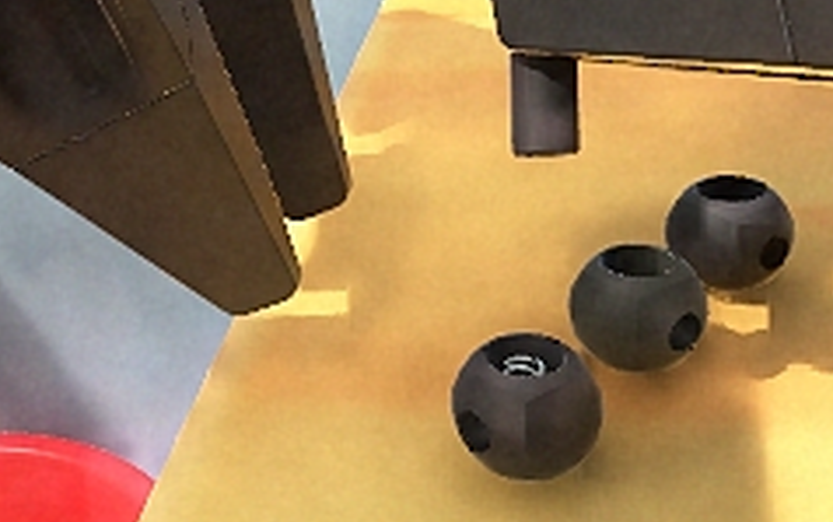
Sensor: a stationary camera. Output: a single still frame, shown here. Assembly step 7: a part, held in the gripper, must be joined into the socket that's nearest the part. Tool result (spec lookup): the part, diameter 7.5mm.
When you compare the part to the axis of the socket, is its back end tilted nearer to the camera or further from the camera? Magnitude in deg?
Further, 25°
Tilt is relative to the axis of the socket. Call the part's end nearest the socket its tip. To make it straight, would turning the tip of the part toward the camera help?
No
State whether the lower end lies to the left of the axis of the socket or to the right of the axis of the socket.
Right
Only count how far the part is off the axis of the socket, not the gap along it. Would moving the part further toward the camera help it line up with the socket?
Yes
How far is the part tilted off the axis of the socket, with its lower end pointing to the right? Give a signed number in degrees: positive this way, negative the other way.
1
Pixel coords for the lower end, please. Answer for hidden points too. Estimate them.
(545, 155)
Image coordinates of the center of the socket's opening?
(525, 354)
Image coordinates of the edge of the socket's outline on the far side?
(525, 335)
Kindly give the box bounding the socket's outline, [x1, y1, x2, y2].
[486, 335, 564, 374]
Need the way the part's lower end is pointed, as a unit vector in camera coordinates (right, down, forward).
[0.02, 1.00, -0.03]
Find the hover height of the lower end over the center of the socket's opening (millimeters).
22.5 mm
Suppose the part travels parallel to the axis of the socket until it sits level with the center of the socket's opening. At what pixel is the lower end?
(548, 321)
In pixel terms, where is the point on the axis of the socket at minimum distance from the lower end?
(521, 182)
